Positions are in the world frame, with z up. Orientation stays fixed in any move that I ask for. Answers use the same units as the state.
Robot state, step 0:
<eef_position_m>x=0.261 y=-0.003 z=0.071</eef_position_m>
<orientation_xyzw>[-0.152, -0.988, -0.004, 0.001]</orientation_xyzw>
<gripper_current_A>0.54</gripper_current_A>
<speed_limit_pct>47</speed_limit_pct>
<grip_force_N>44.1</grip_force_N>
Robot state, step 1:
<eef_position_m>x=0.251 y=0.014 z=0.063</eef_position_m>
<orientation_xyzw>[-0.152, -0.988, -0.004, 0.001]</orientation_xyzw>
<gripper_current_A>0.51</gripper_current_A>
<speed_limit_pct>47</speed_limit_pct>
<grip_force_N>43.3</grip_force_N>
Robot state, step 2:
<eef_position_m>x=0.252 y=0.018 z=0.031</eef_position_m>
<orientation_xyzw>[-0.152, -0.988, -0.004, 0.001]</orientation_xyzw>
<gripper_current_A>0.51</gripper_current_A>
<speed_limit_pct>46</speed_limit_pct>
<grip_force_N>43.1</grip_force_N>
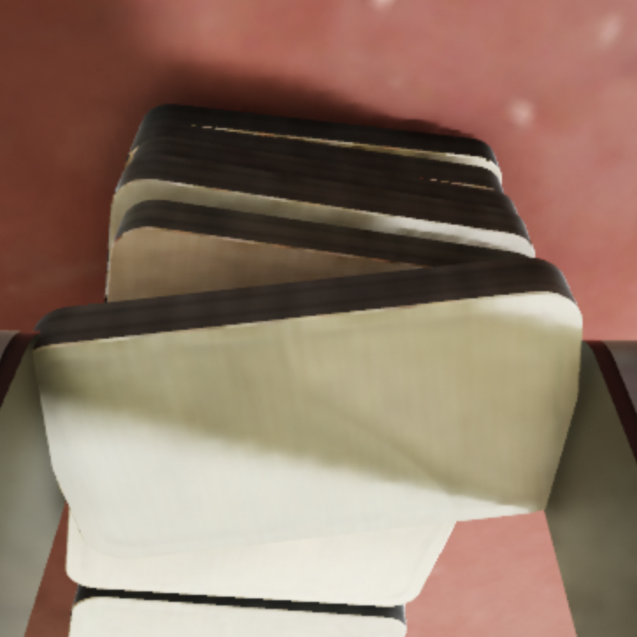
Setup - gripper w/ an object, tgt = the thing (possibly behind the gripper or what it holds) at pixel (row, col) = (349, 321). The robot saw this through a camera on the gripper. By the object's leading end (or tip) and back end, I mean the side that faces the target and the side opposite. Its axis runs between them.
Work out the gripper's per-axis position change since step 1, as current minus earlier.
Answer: x=0.001 y=0.004 z=-0.032
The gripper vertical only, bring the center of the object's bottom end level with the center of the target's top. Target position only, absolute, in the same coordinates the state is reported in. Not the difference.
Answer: x=0.252 y=0.018 z=0.019
